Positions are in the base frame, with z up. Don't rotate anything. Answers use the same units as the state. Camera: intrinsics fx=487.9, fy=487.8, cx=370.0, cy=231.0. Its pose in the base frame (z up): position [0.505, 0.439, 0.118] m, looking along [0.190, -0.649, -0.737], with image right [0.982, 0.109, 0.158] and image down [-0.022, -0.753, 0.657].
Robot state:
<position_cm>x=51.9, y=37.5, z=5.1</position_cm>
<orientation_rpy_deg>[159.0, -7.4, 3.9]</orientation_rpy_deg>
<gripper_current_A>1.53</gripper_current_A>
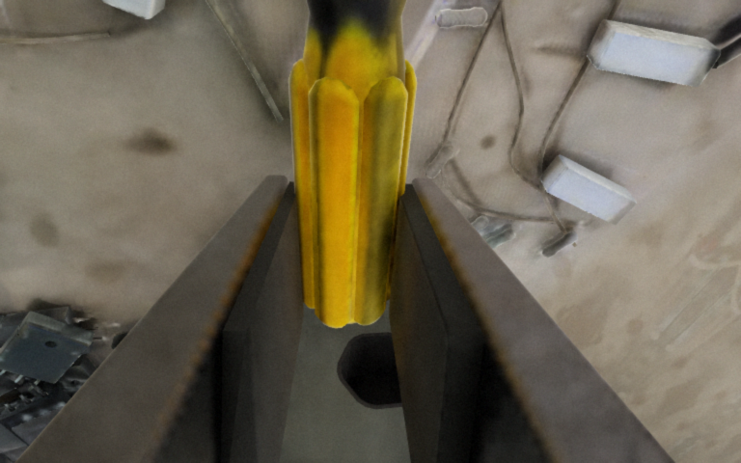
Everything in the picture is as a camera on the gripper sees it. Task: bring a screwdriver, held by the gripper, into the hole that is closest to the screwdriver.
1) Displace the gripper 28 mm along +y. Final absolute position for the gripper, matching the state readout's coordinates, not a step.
x=51.9, y=40.3, z=5.1
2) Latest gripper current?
1.53 A
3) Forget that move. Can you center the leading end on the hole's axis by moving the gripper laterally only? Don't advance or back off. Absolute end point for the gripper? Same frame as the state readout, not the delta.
x=53.0, y=37.5, z=5.0
